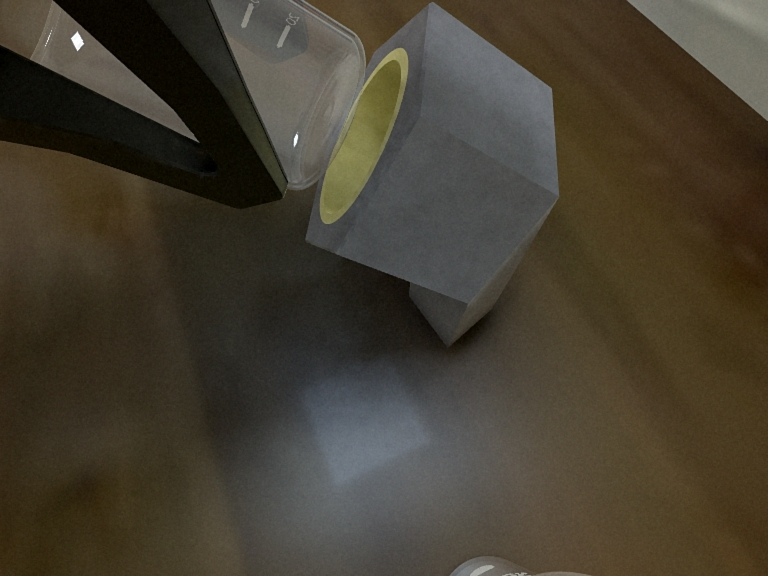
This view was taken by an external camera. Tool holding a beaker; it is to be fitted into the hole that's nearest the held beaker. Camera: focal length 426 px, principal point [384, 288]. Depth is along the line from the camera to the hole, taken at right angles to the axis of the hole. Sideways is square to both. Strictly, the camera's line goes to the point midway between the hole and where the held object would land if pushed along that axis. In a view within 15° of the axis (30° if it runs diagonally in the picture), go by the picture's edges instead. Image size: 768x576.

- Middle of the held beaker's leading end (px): [331, 120]
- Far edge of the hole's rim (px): [342, 131]
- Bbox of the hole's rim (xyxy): [324, 59, 401, 213]
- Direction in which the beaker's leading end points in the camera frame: [0.83, 0.26, 0.49]
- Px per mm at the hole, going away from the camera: 0.9
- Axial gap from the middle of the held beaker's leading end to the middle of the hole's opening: 9 mm
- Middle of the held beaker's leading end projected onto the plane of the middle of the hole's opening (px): [361, 136]
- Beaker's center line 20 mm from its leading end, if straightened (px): [256, 81]
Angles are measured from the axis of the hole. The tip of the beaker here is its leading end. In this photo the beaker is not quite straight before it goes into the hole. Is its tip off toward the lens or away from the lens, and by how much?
Away from the lens, 5°
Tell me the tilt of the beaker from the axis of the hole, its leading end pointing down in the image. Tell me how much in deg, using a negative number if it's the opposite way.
0
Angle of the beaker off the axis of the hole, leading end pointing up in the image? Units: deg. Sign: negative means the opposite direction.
0
